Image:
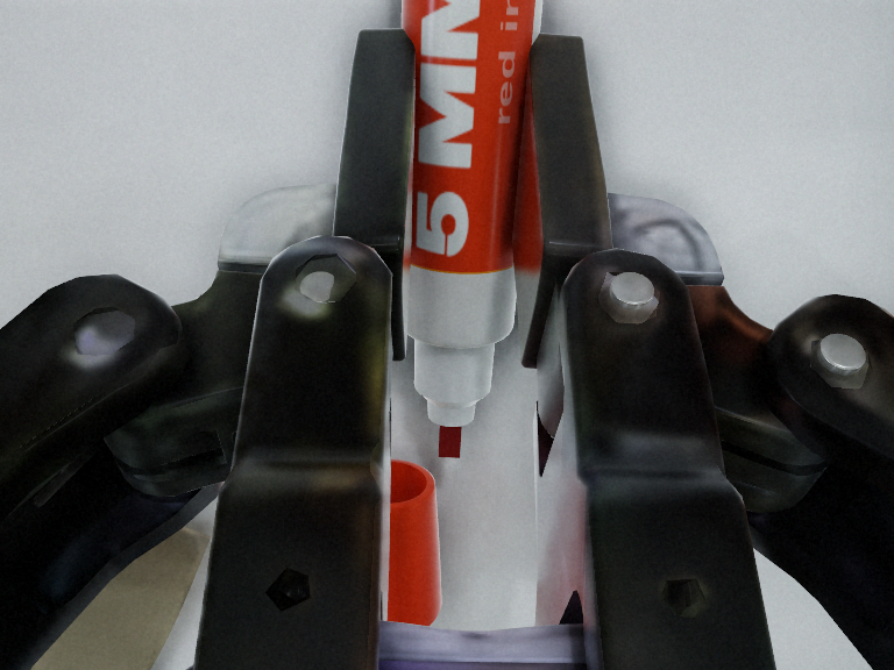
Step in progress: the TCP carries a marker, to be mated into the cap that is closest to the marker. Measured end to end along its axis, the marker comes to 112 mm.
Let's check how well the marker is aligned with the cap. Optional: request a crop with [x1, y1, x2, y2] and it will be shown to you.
[290, 290, 630, 630]
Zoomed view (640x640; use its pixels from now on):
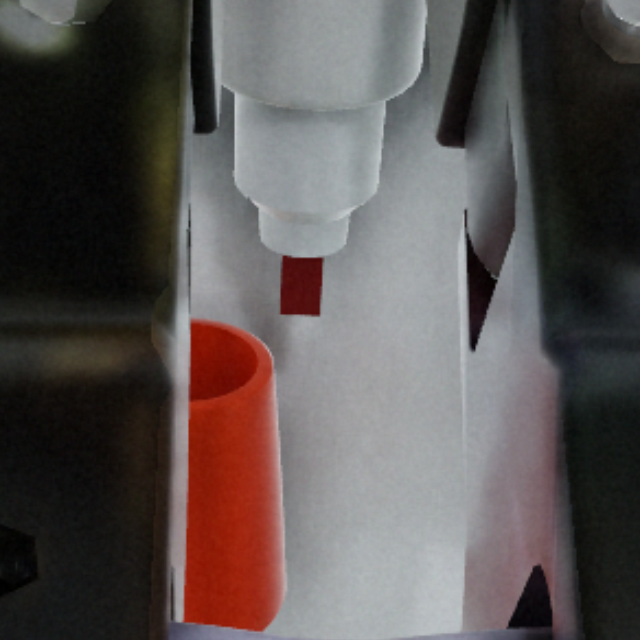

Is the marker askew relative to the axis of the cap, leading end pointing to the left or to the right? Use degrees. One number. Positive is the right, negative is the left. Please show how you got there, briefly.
Leading end at (299, 305)
20 mm back along its center line: (311, 74)
If it were straight, that would be at (310, 73)
The difference has a component of 1.8 px to the right
At about 13.31 px/mm, that's 1.8 / 13.31 = 0.1 mm
Its rear end leans asin(0.1 / 20) = 0° that way
Final answer: 0

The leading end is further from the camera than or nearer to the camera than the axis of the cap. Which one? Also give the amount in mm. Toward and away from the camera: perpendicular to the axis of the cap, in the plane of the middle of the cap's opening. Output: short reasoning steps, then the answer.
Leading end at (299, 305), cap at (184, 361)
Gap along the axis ≈ 7.0 mm
Pushed straight in, it lands at (296, 380)
Its miss has a component of 16.6 px nearer to the camera
Scale that way ≈ 6.58 px/mm
Offset = 16.6 / 6.58 = 2.5 mm
Final answer: nearer, 2.5 mm

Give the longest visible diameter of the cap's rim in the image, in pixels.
146 px

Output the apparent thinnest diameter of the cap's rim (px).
77 px

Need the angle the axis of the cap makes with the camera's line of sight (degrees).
58°

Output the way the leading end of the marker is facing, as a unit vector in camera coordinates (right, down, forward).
[-0.04, 0.92, 0.39]

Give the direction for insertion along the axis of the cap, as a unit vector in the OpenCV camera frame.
[-0.04, 0.92, 0.38]
